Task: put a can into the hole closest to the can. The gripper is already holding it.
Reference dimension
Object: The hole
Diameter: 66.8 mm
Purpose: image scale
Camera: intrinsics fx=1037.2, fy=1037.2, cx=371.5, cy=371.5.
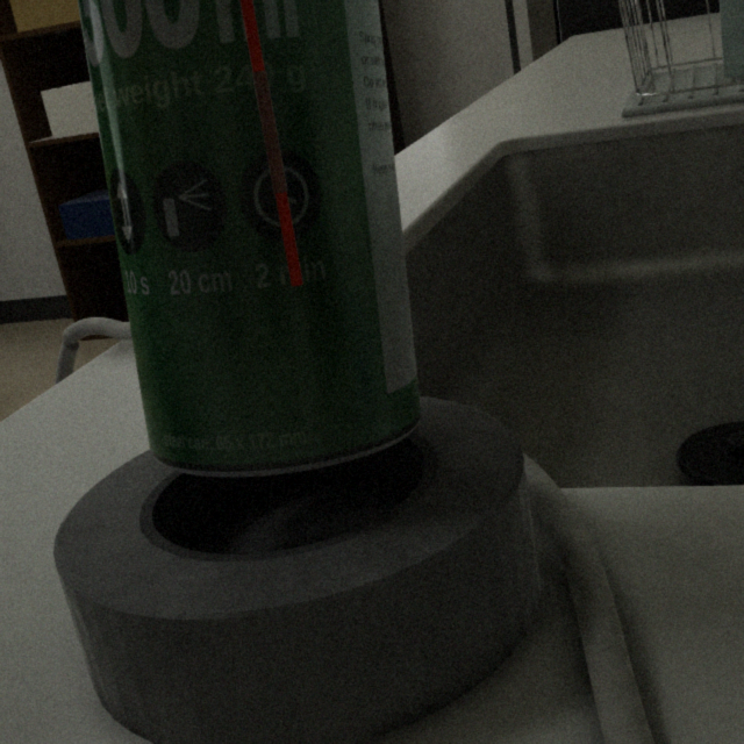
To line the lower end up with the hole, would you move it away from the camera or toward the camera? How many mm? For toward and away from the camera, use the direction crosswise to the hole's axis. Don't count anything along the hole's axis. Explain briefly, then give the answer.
Lower end at (288, 438), hole at (289, 482)
Gap along the axis ≈ 9.5 mm
Pushed straight in, it lands at (295, 473)
Its miss has a component of 7.5 px away from the camera
Scale that way ≈ 1.67 px/mm
Offset = 7.5 / 1.67 = 4.5 mm
So: 4.5 mm toward
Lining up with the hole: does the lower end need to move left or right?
left
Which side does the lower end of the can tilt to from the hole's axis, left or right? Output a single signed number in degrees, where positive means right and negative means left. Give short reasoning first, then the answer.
Lower end at (288, 438)
50 mm back along its center line: (260, 233)
If it were straight, that would be at (245, 239)
The difference has a component of 16.5 px right
At about 4.34 px/mm, that's 16.5 / 4.34 = 3.8 mm
Its rear end leans asin(3.8 / 50) = 4° that way, so its lower end points left
So: -4
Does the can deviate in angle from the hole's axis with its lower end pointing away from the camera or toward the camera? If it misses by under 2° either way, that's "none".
toward
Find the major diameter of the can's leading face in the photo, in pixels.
265
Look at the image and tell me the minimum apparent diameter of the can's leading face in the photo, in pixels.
69
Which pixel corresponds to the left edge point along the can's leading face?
(155, 457)
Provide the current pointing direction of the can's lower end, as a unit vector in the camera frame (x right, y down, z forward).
[0.11, 0.97, 0.21]
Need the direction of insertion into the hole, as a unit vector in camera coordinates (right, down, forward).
[0.17, 0.93, 0.33]
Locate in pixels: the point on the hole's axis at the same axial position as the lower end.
(281, 447)
